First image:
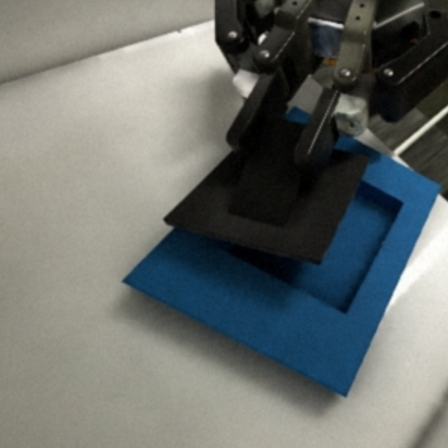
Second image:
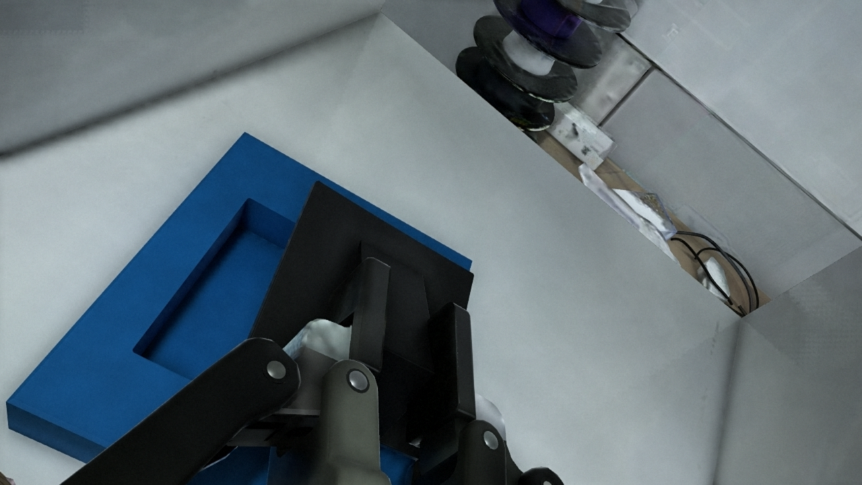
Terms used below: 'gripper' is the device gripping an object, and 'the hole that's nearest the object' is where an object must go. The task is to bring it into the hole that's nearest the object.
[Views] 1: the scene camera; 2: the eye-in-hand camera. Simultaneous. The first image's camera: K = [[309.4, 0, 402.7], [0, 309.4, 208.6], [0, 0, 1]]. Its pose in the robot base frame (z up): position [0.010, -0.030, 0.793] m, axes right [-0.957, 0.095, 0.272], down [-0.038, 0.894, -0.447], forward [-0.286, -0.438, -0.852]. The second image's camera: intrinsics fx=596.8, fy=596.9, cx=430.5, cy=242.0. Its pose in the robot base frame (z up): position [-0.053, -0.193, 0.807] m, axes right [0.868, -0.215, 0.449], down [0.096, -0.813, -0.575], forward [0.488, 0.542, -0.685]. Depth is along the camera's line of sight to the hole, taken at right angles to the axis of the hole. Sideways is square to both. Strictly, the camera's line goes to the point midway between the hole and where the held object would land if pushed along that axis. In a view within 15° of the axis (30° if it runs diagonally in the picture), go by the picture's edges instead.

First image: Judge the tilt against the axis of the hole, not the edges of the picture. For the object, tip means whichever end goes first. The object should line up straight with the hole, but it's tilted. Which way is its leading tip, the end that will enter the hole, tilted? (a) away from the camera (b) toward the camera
b
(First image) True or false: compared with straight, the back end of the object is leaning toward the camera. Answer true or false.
false
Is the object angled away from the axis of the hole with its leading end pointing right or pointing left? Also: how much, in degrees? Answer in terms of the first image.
Right, 5.9 deg
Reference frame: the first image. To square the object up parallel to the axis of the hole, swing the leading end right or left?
Left
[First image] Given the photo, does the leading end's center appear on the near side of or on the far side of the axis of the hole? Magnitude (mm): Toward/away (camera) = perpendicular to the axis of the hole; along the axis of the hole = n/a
Far side, 10.6 mm
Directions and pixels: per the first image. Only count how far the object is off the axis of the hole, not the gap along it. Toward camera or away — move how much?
10.6 mm toward the camera.
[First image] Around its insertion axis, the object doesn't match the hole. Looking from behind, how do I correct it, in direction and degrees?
Clockwise by 8.6°
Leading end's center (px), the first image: (282, 190)
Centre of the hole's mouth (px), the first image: (320, 221)
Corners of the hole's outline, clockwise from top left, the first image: (300, 146), (404, 202), (345, 314), (215, 245)
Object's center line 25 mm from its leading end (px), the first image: (272, 147)
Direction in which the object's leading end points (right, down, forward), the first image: [-0.13, 0.66, 0.74]
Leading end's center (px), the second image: (367, 321)
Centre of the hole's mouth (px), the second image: (293, 314)
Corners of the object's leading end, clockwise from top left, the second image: (310, 185), (466, 277), (426, 466), (226, 384)
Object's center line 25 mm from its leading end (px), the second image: (412, 300)
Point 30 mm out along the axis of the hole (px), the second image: (324, 262)
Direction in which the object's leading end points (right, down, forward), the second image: [-0.59, 0.34, 0.74]
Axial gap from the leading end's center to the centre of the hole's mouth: 13.8 mm
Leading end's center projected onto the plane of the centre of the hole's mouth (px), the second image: (351, 342)
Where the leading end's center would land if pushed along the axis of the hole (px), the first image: (284, 203)
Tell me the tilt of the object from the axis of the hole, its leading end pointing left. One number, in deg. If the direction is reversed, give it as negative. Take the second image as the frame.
14.0
